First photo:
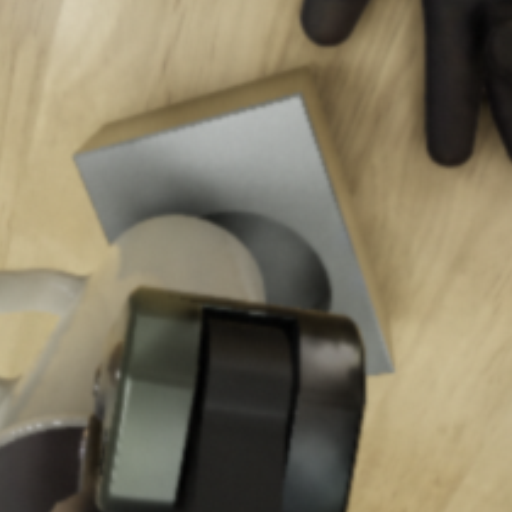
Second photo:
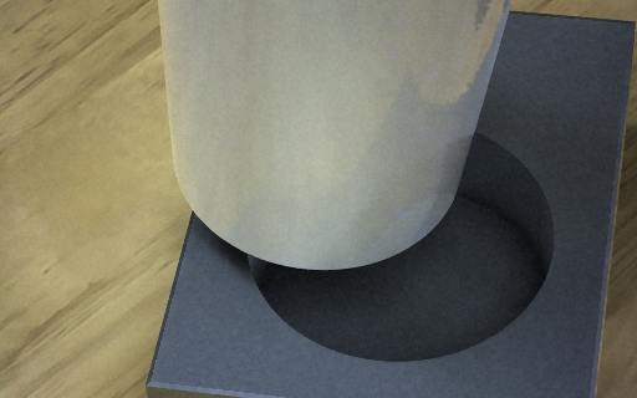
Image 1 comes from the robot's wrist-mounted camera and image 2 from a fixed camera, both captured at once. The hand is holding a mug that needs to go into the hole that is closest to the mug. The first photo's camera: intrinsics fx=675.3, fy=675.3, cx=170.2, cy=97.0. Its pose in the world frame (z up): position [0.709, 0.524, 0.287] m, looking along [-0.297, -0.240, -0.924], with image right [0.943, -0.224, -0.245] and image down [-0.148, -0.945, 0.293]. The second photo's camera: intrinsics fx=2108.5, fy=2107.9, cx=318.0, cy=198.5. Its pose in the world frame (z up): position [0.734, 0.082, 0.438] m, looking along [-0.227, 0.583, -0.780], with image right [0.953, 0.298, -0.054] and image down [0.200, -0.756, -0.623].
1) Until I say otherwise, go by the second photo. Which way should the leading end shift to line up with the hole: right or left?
right
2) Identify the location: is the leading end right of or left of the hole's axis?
left
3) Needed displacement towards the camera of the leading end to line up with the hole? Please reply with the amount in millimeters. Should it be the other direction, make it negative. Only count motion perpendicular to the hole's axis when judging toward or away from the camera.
+15.5
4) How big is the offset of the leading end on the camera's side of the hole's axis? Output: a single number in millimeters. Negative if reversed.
-15.5
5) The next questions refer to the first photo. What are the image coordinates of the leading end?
[181, 290]
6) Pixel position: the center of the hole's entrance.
[242, 290]
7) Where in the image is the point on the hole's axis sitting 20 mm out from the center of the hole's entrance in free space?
[234, 318]
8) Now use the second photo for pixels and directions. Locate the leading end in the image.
[317, 159]
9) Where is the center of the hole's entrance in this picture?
[399, 233]
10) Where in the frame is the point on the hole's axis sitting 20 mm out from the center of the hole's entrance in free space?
[397, 180]
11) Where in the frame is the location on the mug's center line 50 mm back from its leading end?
[330, 14]
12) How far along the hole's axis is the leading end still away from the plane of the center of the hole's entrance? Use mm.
10.9 mm
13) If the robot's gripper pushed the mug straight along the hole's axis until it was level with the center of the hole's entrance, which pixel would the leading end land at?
[319, 188]
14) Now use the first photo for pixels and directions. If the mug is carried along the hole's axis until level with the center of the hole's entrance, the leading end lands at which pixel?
[187, 276]
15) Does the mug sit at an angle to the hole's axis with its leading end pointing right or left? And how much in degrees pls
left, 5°
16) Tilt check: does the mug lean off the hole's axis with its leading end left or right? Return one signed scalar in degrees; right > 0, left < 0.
-5
